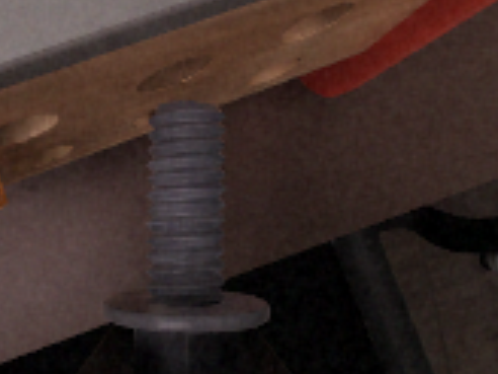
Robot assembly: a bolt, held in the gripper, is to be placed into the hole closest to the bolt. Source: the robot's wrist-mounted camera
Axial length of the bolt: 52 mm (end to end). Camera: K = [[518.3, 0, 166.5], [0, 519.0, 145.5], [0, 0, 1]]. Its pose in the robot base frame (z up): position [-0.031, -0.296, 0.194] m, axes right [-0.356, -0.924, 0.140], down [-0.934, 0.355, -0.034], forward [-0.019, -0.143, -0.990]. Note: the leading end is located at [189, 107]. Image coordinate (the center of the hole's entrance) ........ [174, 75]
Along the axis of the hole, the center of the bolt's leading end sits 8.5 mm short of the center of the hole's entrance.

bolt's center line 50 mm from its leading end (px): [186, 360]
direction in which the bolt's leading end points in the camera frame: [0.02, -0.99, 0.13]
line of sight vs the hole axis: 75°
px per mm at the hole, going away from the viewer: 1.2
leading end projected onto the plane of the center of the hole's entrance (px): [173, 70]
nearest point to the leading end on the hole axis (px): [189, 111]

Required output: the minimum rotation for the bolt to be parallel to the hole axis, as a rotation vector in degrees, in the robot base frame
[4, 3, 22]

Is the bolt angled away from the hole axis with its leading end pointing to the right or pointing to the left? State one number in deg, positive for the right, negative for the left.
23

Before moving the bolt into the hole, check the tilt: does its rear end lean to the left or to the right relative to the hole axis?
left

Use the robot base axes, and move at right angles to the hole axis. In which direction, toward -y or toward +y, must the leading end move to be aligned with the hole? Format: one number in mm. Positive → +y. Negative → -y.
0

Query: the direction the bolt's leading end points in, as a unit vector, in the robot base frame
[0.92, -0.39, -0.09]

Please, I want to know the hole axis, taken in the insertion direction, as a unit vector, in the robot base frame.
[0.99, 0.00, -0.16]

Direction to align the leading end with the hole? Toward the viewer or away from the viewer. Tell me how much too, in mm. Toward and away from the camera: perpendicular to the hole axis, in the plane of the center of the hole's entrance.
Unclear from this view: somewhere between 3 mm toward and 8 mm away. A closer look or another angle would help.
